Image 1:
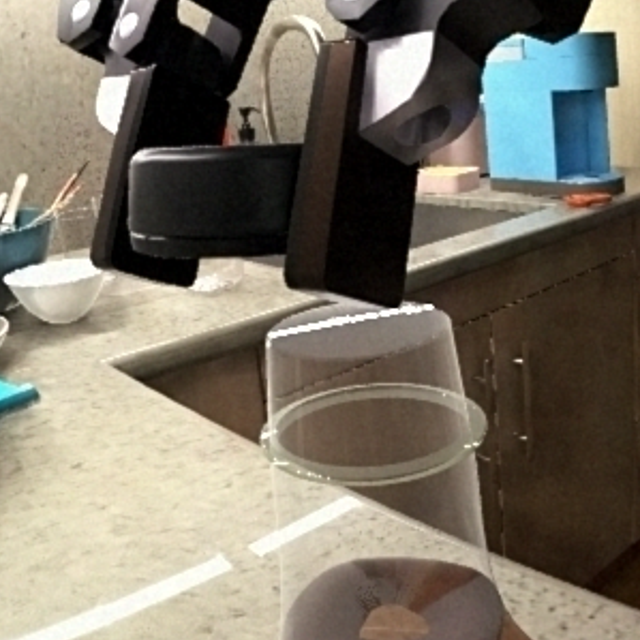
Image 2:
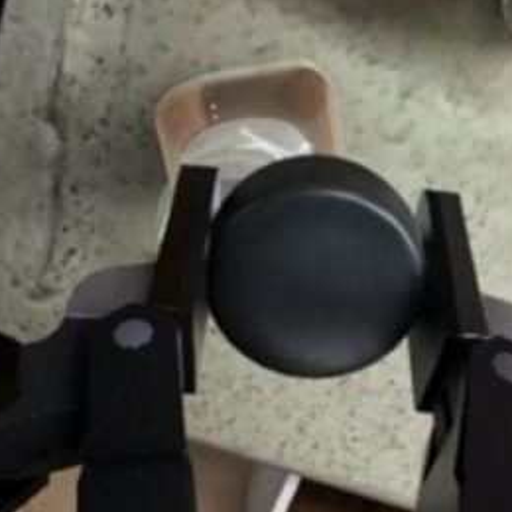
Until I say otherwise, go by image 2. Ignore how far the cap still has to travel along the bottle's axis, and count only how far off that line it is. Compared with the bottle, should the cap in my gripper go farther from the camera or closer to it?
It should go farther from the camera.
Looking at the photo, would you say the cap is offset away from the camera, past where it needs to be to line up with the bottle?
No
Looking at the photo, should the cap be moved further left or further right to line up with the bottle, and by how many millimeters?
Further left, 17 mm
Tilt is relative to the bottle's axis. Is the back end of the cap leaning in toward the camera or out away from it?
away
